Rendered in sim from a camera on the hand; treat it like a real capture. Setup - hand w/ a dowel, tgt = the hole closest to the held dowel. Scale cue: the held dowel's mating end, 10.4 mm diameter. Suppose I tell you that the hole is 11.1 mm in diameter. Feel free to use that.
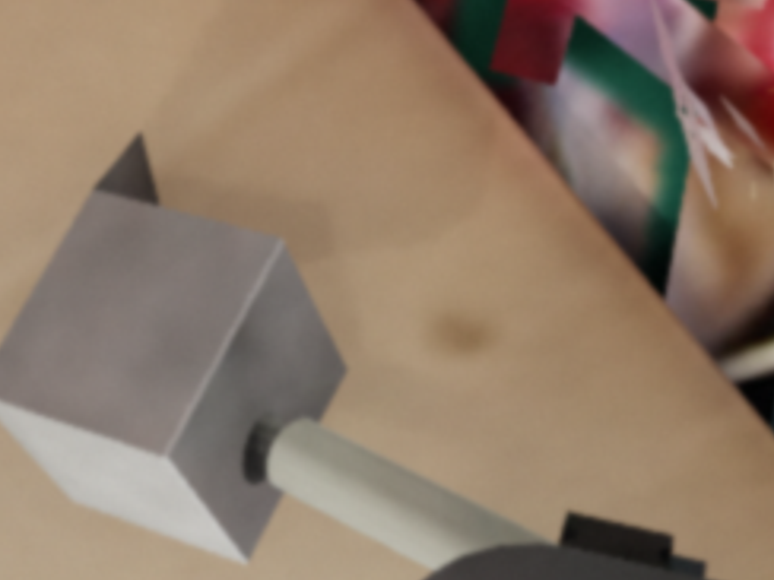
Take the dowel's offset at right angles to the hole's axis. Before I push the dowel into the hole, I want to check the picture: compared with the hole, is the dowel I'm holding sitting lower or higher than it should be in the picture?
higher
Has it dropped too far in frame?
No
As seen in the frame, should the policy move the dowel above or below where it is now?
Below
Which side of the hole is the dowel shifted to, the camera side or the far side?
The camera side, 4.8 mm.
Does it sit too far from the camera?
No.
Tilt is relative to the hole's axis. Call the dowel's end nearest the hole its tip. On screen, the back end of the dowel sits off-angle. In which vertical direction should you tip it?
Up
